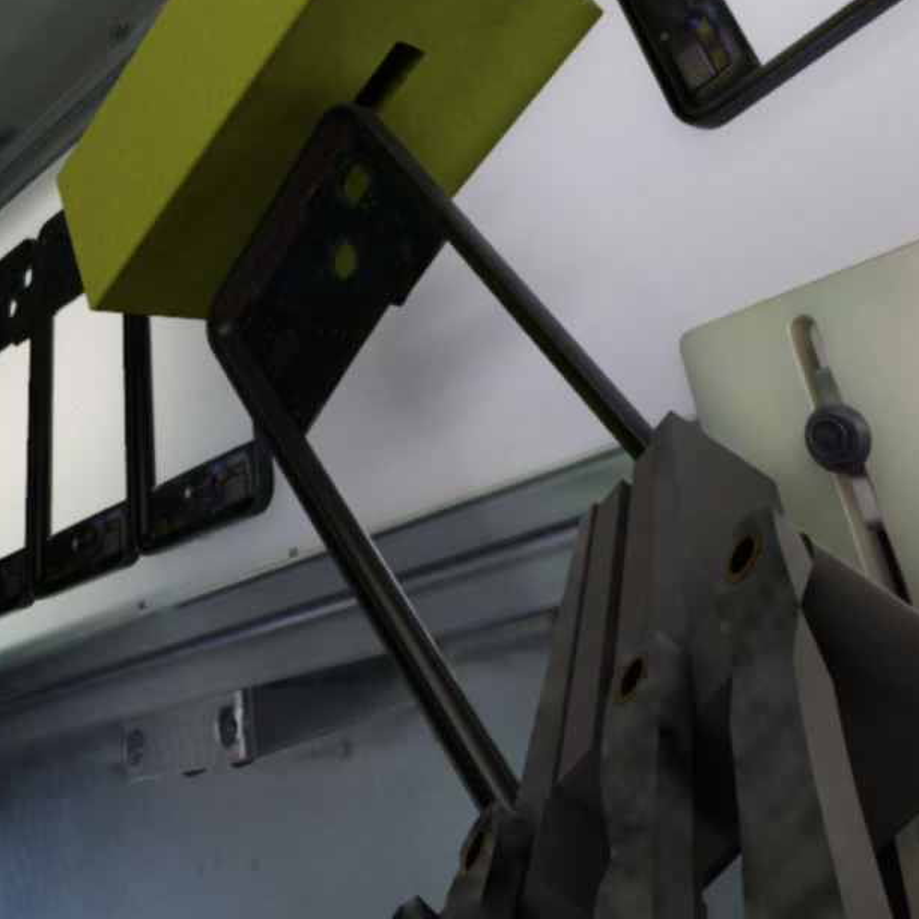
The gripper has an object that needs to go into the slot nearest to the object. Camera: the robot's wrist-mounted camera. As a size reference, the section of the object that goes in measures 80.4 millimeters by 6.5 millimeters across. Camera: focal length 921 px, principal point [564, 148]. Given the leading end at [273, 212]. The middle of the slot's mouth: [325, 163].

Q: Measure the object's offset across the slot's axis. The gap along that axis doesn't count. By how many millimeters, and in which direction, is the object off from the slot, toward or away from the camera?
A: 1 mm away from the camera
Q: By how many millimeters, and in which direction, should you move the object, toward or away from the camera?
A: 1 mm toward the camera
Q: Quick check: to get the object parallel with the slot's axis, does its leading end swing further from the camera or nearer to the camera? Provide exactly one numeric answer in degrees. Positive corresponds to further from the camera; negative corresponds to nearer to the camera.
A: 1
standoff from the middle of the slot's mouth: 7 mm
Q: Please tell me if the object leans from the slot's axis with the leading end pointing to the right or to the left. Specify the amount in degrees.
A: left, 8°
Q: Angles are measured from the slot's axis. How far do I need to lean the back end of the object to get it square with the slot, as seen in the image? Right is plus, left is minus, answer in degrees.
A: -8°
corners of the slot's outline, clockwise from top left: [398, 40], [426, 51], [260, 271], [230, 267]
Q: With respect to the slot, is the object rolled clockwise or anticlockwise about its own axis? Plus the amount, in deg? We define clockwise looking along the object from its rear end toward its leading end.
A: anticlockwise, 2°
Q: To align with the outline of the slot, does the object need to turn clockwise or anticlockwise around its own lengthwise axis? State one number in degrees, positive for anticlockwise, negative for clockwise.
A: -2
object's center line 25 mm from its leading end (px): [318, 274]
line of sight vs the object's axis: 50°
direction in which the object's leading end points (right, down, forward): [-0.61, -0.59, 0.53]
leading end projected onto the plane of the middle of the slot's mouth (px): [265, 193]
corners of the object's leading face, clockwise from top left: [327, 102], [347, 106], [224, 312], [203, 312]
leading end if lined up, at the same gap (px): [334, 180]
